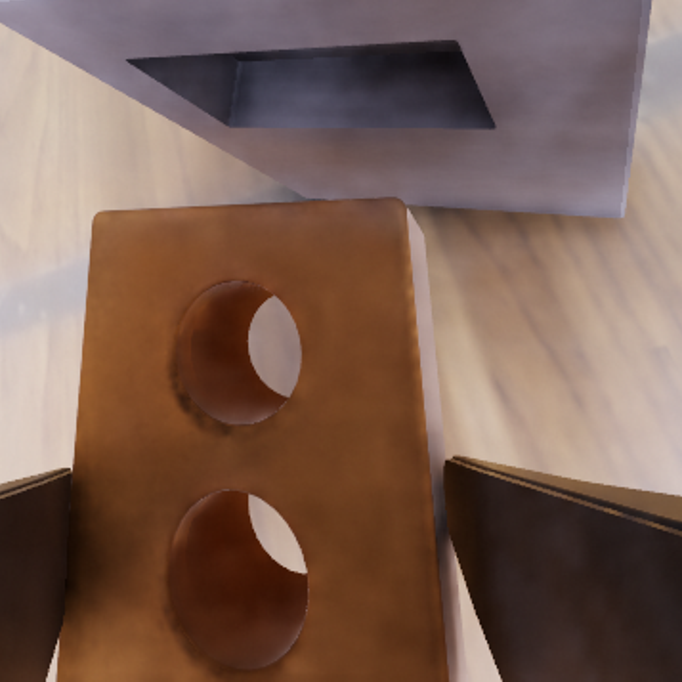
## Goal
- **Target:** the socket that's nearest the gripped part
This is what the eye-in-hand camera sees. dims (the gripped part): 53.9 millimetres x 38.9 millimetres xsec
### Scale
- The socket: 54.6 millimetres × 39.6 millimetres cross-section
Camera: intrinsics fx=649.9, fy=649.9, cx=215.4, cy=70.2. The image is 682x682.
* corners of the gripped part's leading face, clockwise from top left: x=91, y=210, x=404, y=195, x=423, y=227, x=179, y=235
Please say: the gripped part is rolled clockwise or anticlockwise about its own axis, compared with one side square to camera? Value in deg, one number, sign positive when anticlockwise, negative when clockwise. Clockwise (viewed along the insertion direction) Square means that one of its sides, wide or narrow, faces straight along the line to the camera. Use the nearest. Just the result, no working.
+16
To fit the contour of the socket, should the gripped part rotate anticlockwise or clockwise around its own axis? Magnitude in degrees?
anticlockwise, 8 degrees
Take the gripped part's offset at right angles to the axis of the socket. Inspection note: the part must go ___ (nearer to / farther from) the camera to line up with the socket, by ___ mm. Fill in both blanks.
Nearer to, 16.7 mm
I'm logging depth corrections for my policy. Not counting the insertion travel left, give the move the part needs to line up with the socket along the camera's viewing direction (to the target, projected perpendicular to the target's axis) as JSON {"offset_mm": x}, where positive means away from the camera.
{"offset_mm": -16.7}
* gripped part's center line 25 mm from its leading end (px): x=270, y=363
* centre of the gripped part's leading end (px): x=268, y=219
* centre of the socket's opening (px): x=313, y=94
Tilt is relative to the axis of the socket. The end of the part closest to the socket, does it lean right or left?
It leans left.
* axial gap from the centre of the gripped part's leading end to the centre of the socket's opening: 20.2 mm
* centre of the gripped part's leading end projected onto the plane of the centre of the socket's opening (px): x=280, y=117
